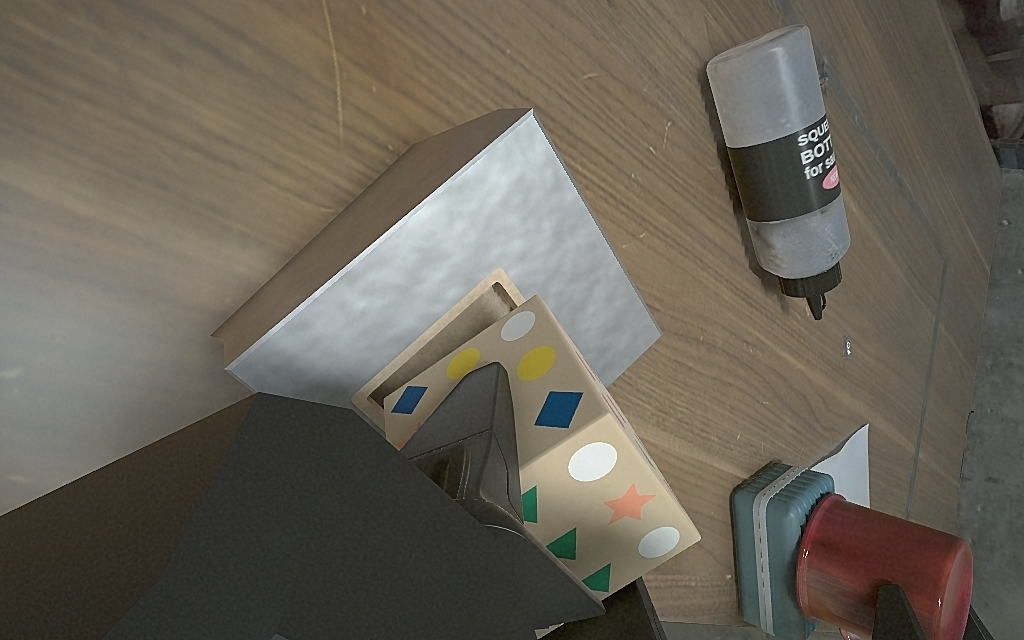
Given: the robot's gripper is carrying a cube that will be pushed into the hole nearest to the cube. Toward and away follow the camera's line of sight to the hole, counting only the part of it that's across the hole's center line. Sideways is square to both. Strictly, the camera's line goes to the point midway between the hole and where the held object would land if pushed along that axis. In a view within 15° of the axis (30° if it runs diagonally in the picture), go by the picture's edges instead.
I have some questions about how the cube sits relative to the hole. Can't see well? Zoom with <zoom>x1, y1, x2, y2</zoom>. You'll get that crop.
<zoom>250, 180, 700, 630</zoom>
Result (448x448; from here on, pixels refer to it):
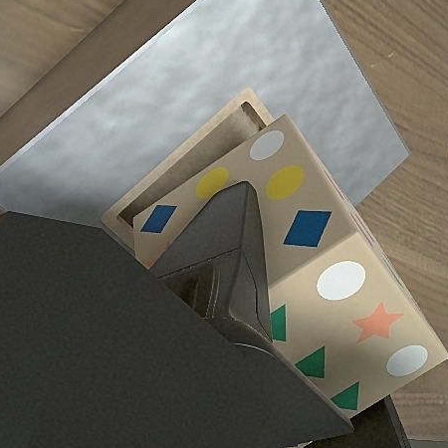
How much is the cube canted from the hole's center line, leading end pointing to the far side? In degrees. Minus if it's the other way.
-0.3
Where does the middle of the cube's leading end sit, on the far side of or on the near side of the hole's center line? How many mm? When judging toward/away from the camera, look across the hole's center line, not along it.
Near side, 4.3 mm
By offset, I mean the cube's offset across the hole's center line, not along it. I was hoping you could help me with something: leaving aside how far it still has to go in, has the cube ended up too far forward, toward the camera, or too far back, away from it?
forward
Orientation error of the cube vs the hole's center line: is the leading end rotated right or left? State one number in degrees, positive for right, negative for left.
15.5
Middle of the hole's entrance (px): (230, 211)
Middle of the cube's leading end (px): (256, 221)
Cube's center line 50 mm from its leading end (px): (302, 343)
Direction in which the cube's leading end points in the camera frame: [-0.23, -0.48, 0.84]
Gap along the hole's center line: 20.9 mm
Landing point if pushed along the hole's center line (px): (231, 196)
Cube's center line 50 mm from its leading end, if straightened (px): (343, 308)
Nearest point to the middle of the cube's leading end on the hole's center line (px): (255, 237)
